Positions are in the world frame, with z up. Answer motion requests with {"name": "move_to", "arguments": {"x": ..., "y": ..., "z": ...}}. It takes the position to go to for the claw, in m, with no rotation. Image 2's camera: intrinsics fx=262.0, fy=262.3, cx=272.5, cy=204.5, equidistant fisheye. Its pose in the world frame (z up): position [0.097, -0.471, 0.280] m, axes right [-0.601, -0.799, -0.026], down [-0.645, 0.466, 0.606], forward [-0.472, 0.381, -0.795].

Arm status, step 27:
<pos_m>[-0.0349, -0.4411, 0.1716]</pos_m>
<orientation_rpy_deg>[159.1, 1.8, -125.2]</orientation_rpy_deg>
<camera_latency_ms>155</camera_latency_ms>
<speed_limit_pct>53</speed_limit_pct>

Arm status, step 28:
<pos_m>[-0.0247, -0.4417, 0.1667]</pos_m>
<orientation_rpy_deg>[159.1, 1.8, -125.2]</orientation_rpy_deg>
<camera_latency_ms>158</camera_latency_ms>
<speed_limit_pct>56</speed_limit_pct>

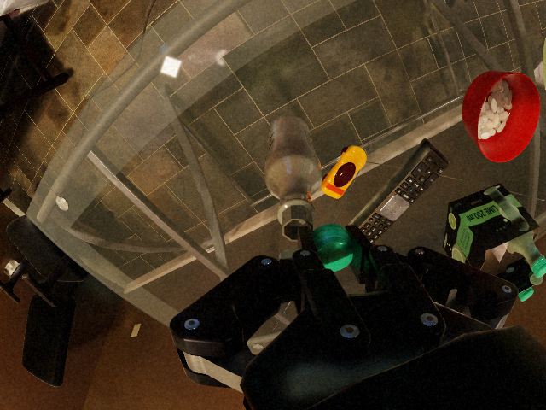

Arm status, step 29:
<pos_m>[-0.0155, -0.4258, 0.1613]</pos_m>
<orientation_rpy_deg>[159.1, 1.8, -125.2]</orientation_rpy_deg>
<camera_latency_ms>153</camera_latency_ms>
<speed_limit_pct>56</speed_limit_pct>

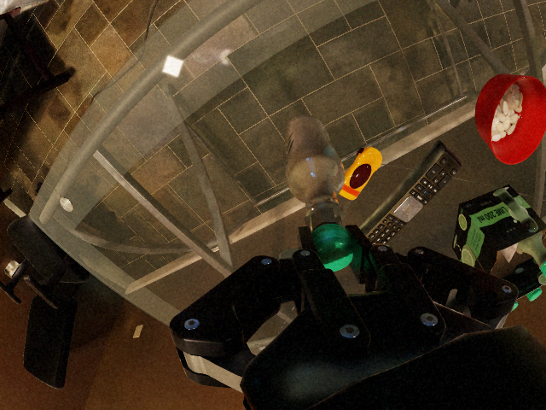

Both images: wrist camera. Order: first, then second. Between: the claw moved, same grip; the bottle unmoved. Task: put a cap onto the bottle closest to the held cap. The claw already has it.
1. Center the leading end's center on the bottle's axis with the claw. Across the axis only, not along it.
{"name": "move_to", "arguments": {"x": -0.0126, "y": -0.4270, "z": 0.1613}}

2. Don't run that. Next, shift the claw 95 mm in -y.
{"name": "move_to", "arguments": {"x": -0.0155, "y": -0.5208, "z": 0.1613}}

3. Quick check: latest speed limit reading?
56%
